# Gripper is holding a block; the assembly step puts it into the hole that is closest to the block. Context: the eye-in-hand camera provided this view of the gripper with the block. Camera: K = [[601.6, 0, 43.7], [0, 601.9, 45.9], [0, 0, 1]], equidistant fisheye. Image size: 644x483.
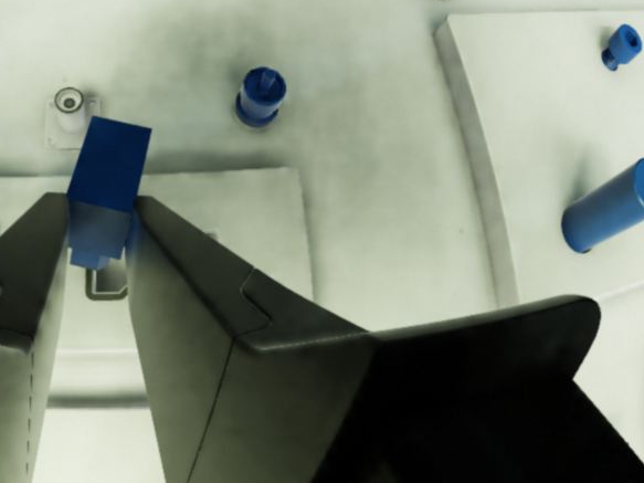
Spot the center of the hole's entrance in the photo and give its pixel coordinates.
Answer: [113, 258]
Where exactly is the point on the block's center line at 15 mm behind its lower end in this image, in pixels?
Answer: [104, 197]
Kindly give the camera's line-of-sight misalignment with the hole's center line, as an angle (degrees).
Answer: 12°
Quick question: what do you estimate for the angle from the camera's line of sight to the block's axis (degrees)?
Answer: 33°
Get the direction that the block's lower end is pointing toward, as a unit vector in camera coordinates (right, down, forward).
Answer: [-0.03, 0.77, 0.64]
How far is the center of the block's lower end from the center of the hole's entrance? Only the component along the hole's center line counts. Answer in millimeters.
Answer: Can't tell exactly when looking along the axis: roughly 30 to 48 mm. A look from the side would help.
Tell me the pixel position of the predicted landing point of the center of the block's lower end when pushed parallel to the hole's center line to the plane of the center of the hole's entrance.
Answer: [101, 266]
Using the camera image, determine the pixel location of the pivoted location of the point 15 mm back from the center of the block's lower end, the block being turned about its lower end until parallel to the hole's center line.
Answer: [94, 218]
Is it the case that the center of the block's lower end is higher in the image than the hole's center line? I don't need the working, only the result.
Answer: No
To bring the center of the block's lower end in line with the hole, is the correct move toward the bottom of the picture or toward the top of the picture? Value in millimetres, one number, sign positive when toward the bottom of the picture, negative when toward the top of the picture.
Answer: -2.2
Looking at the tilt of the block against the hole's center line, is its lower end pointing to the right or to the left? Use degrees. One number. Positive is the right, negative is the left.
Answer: -8
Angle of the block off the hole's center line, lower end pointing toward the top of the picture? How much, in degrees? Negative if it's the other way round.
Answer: -18
